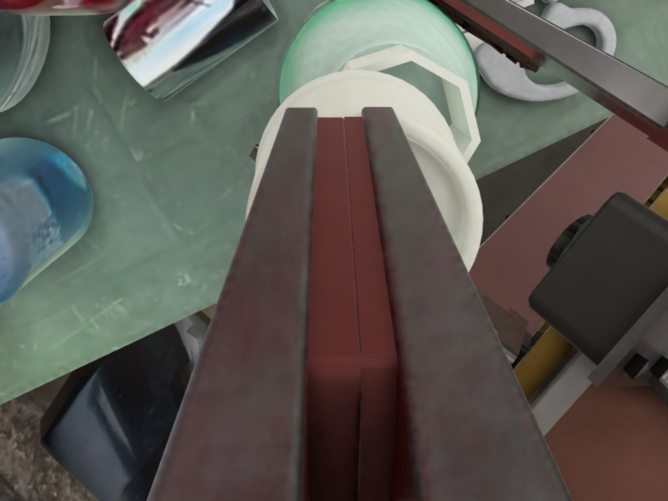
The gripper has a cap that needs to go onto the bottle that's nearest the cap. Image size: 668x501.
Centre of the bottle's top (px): (402, 134)
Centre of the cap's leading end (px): (356, 169)
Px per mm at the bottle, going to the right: 6.2
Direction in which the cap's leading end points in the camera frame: [-0.01, -0.41, 0.91]
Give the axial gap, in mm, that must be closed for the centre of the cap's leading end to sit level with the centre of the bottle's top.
Hard to tell from nearly end-on: probably 0 to 7 mm. A side view would settle it.
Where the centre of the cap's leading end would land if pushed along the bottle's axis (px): (354, 163)
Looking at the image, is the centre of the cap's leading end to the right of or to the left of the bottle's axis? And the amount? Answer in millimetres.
Left, 8 mm
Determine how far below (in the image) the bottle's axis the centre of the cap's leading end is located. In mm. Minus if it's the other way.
5
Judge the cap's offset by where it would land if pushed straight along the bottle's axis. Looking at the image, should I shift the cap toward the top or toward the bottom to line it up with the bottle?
Shift it toward the top of the image.
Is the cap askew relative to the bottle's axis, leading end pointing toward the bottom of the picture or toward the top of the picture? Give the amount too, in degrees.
Up, 3°
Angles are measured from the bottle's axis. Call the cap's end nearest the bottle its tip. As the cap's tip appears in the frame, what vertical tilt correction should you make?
Tip tilted down
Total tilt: 3°
